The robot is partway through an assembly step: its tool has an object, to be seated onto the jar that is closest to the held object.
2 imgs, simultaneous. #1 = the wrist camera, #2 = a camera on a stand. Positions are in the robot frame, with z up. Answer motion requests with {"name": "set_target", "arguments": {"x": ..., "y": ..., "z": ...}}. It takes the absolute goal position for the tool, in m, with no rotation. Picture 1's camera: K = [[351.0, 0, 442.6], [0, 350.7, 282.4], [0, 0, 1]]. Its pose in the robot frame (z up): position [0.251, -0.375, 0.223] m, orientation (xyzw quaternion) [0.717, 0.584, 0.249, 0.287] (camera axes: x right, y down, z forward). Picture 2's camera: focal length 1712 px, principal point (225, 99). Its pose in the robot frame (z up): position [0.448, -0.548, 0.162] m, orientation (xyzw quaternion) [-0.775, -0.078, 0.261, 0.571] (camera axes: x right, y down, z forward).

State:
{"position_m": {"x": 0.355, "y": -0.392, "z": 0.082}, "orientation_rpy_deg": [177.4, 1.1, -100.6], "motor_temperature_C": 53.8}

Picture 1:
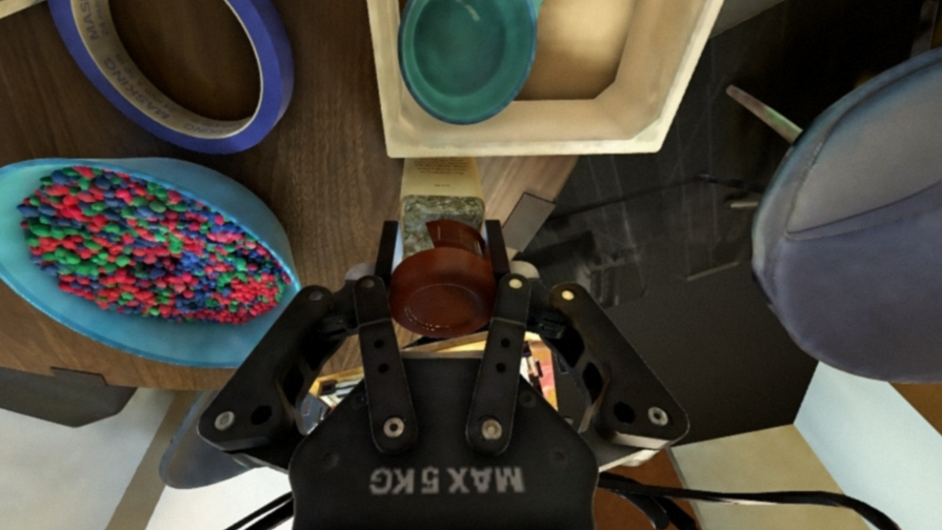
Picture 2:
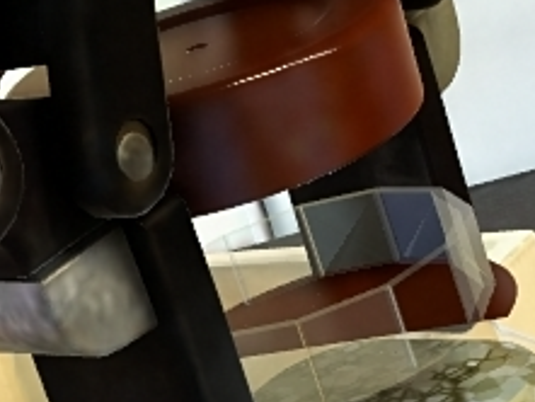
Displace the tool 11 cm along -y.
{"name": "set_target", "arguments": {"x": 0.355, "y": -0.502, "z": 0.082}}
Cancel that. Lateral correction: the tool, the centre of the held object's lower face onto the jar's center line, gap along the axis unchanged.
{"name": "set_target", "arguments": {"x": 0.359, "y": -0.393, "z": 0.082}}
